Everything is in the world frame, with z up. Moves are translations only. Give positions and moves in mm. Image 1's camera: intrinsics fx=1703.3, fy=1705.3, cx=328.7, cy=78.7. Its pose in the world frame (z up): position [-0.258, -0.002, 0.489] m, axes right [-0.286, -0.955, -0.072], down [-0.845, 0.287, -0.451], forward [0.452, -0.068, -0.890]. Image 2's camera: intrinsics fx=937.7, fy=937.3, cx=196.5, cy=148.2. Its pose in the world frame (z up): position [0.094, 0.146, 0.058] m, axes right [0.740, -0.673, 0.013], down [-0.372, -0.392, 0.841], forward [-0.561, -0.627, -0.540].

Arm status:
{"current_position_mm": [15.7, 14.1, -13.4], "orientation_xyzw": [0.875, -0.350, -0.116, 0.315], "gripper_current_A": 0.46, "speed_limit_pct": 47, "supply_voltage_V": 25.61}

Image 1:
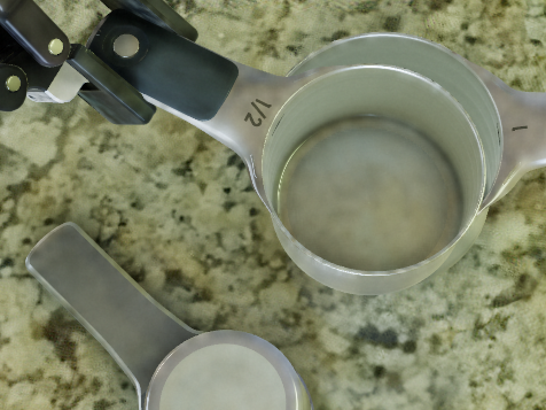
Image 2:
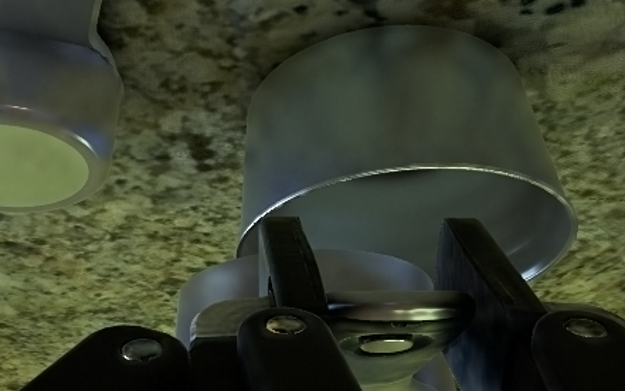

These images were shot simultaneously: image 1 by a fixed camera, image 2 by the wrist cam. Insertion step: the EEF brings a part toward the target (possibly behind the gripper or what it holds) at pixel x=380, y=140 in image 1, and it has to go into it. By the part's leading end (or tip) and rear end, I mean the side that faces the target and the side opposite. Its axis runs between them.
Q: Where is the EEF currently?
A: [15.7, 14.1, -13.4]
